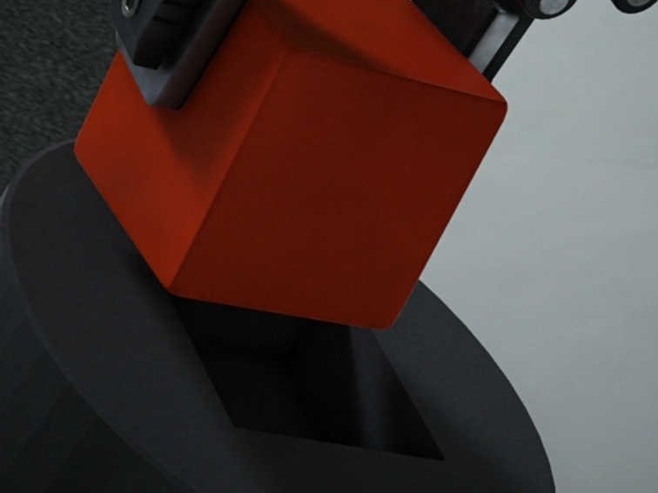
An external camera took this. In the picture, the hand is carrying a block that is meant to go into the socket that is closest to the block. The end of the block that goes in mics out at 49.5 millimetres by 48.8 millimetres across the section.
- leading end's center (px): (229, 241)
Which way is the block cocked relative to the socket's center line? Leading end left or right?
right
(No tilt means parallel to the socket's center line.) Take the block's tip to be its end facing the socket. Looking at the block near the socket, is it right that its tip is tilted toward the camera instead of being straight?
Yes
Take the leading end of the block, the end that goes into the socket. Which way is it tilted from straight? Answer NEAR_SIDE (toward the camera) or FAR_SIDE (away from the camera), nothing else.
NEAR_SIDE
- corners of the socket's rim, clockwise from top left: (138, 235), (343, 280), (446, 461), (234, 427)
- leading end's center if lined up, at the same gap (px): (328, 301)
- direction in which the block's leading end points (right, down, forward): [-0.45, 0.83, 0.32]
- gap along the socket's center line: 12.6 mm
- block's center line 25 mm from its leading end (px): (286, 129)
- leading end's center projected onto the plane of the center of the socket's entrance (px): (194, 290)
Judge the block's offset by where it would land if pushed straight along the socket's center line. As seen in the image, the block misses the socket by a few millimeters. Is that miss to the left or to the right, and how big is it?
To the left, 21.5 mm
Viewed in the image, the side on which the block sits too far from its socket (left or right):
Left
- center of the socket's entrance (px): (292, 348)
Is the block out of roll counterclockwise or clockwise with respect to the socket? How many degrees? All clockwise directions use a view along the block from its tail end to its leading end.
2 degrees clockwise
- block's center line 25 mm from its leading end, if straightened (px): (300, 142)
